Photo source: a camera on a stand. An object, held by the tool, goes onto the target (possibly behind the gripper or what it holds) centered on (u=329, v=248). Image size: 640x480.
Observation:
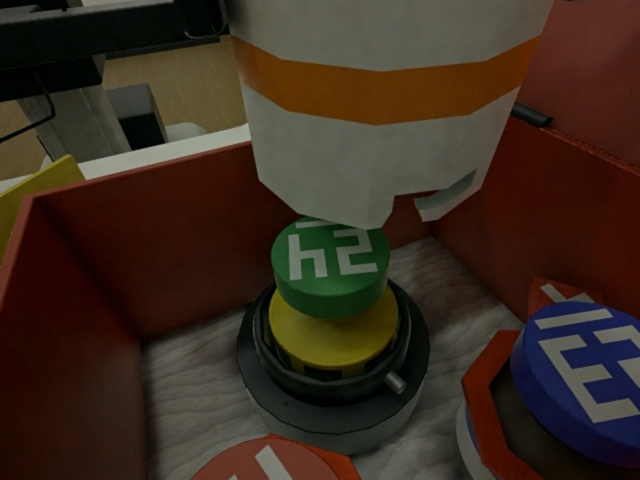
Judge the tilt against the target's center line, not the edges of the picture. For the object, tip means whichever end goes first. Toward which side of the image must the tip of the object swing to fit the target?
Right
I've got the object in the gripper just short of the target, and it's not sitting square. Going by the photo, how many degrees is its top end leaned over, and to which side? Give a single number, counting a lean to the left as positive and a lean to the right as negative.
-2°
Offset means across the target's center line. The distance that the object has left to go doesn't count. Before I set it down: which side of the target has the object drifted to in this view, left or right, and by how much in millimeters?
Right, 10.5 millimeters
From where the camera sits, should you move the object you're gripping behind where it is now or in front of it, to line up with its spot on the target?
In front
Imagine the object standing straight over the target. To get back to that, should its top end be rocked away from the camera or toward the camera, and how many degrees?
Away from the camera, 5 degrees.
